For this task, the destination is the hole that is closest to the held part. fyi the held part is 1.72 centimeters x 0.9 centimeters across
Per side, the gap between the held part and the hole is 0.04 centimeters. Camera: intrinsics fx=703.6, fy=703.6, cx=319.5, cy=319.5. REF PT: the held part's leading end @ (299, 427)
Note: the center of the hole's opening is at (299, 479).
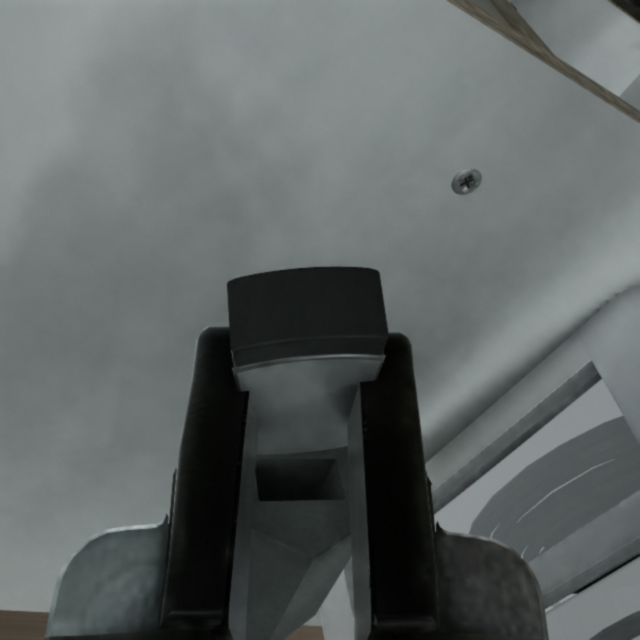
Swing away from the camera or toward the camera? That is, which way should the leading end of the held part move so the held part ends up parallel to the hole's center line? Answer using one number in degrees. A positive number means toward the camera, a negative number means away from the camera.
26.5
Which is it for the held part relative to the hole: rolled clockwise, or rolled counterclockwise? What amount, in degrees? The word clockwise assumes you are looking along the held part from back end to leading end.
0.9° clockwise
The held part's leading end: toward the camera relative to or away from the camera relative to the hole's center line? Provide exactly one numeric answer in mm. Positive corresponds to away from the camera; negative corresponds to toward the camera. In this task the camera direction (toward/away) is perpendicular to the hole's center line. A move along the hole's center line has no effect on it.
-6
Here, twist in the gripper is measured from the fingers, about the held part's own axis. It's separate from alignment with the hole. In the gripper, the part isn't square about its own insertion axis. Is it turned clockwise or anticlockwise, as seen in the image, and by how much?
anticlockwise, 6.7°
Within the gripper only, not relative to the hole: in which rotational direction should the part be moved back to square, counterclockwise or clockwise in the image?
Clockwise
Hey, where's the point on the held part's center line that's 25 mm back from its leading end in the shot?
(302, 387)
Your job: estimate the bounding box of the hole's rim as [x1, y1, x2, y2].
[253, 458, 345, 501]
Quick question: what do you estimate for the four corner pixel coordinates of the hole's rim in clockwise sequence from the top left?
(253, 458), (336, 458), (345, 499), (258, 501)
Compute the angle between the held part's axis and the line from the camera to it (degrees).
13.4
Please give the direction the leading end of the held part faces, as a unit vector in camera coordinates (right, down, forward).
[-0.04, 0.38, 0.93]
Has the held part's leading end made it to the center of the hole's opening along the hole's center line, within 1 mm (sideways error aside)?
No
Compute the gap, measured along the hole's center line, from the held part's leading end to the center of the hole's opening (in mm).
23
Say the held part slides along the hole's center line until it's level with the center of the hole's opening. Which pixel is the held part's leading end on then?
(272, 495)
